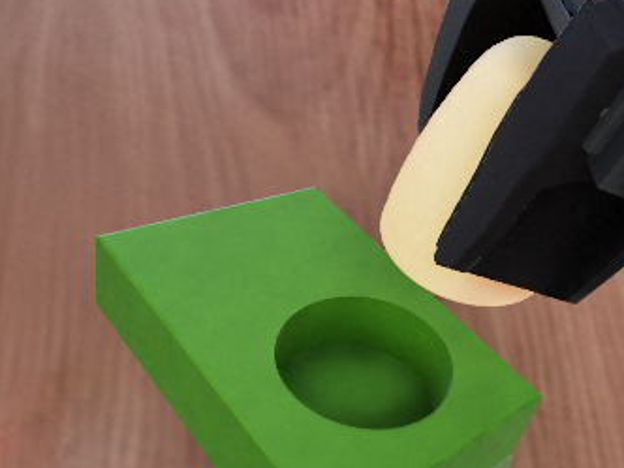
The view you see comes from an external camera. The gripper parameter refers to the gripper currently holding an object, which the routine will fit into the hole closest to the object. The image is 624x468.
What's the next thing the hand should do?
Swing the object's rear end 6.7° away from the camera, pivoting on its leading end. Move the object 11.6 mm left and 11.4 mm toward the camera. Then guide it straight in.
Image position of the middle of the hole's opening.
(367,356)
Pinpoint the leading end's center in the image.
(466,242)
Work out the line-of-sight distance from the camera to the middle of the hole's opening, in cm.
14.7 cm
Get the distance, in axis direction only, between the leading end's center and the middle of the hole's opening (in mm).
26.5 mm
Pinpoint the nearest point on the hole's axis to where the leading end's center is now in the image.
(397,255)
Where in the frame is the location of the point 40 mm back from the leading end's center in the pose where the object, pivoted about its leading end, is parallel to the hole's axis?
(533,56)
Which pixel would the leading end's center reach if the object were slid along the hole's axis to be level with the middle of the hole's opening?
(431,337)
